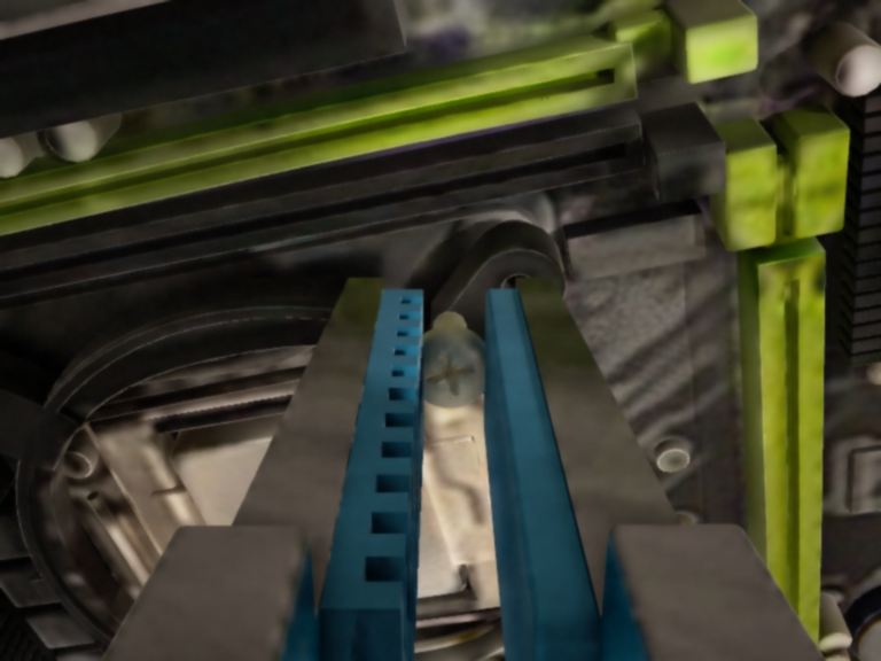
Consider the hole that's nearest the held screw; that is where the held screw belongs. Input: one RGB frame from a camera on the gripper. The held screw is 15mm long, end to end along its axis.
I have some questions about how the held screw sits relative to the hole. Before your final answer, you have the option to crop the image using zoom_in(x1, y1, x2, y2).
zoom_in(300, 210, 570, 480)
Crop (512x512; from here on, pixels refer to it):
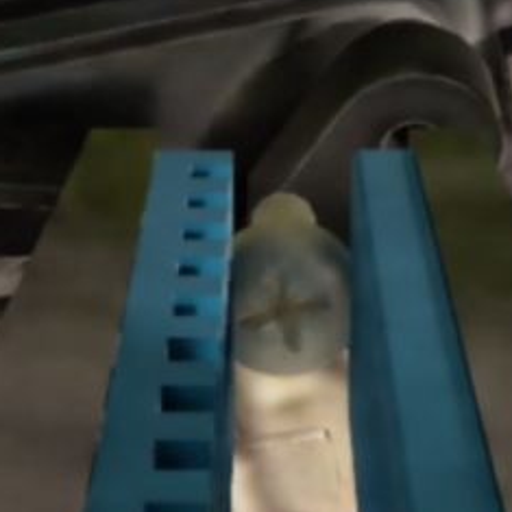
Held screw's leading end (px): [283, 221]
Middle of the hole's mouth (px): [414, 152]
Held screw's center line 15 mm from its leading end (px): [284, 309]
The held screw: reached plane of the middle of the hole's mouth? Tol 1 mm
No
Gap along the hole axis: 7.9 mm
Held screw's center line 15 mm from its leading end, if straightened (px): [285, 376]
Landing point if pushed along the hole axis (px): [282, 153]
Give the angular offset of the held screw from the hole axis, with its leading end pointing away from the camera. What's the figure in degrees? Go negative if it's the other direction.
16
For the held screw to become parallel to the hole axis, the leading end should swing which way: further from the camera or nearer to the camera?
Nearer
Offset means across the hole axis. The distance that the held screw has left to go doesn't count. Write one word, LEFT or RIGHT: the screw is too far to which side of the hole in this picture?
LEFT
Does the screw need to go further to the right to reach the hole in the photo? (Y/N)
Y
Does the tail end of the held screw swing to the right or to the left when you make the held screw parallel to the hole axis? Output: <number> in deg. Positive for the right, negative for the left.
-1
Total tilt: 16°
